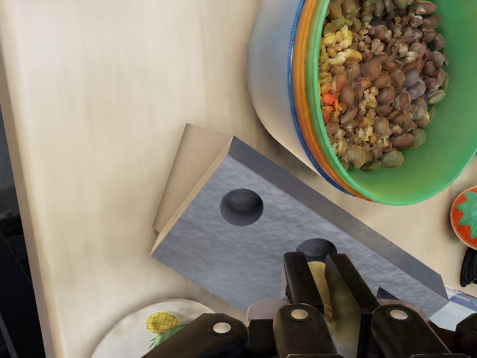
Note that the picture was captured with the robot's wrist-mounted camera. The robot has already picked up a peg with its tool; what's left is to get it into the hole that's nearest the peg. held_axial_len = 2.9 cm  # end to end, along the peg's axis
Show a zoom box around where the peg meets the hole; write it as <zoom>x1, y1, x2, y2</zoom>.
<zoom>230, 160, 380, 310</zoom>
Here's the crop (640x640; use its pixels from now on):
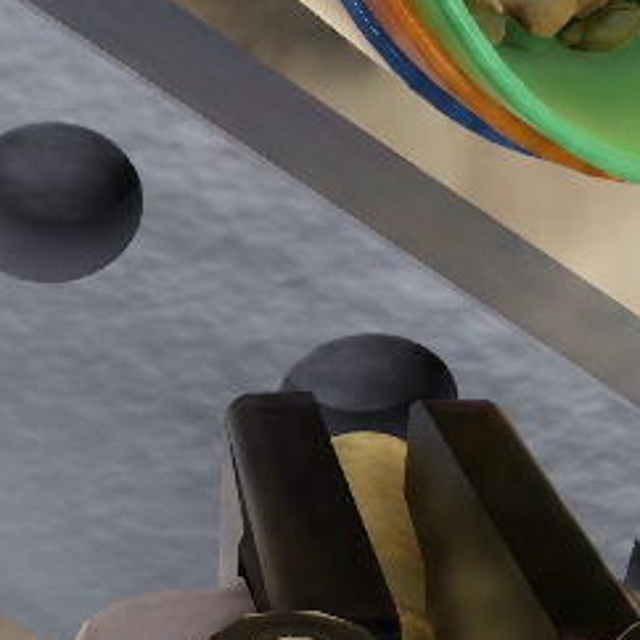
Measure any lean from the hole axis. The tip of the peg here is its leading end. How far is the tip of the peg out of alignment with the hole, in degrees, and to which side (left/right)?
3 degrees, left
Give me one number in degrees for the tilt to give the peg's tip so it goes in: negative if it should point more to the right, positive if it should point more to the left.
-3°
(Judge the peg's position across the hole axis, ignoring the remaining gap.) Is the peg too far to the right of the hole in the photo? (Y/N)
N
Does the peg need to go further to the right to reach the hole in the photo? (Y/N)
Y
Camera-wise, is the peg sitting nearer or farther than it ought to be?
nearer
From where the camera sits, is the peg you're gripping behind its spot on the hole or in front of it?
In front
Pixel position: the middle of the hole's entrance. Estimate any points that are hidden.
(366, 409)
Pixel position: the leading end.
(353, 491)
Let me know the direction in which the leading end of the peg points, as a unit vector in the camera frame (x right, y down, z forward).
[0.07, -0.47, 0.88]
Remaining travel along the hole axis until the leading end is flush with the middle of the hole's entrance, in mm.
22 mm
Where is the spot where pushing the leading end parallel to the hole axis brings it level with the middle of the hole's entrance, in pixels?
(354, 331)
